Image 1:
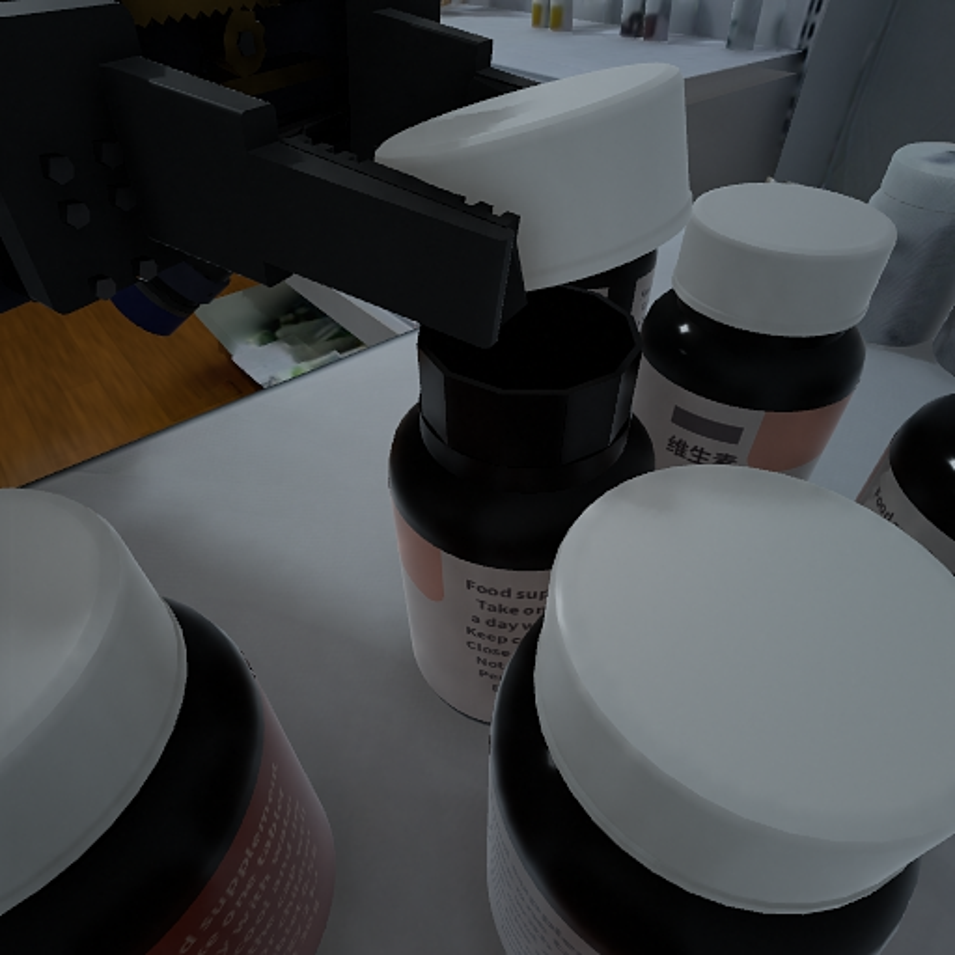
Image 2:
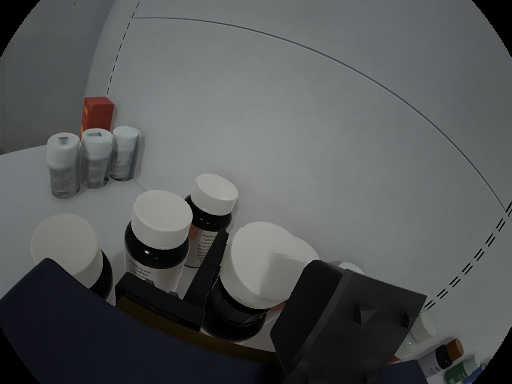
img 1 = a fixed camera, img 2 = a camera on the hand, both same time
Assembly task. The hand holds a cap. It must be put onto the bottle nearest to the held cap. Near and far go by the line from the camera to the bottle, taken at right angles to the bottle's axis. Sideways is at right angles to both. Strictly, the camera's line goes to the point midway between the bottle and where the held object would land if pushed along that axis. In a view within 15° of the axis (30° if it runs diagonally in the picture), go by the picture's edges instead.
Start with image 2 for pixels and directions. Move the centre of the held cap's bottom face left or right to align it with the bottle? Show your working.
Leading end at (257, 270), bottle at (248, 286)
Gap along the axis ≈ 17.0 mm
Pushed straight on, it lands at (246, 284)
Its miss has a component of 3.0 px left
Scale that way ≈ 1.53 px/mm
Offset = 3.0 / 1.53 = 2.0 mm
Final answer: right

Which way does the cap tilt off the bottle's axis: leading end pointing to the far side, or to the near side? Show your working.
Leading end at (257, 270)
10 mm back along its center line: (265, 264)
If it were straight, that would be at (265, 260)
The difference has a component of 2.7 px to the near side
At about 1.17 px/mm, that's 2.7 / 1.17 = 2.3 mm
Its upper end leans asin(2.3 / 10) = 13° that way, so its leading end points to the far side
Final answer: far side
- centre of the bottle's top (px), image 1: (527, 329)
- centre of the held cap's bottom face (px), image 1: (542, 236)
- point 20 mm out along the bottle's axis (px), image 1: (533, 220)
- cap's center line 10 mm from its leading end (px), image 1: (531, 172)
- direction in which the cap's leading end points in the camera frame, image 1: [0.24, 0.78, 0.58]
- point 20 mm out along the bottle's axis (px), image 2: (262, 269)
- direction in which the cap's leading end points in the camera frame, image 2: [-0.42, 0.64, 0.65]
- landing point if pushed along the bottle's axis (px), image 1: (536, 326)

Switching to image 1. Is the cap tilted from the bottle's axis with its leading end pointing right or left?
right
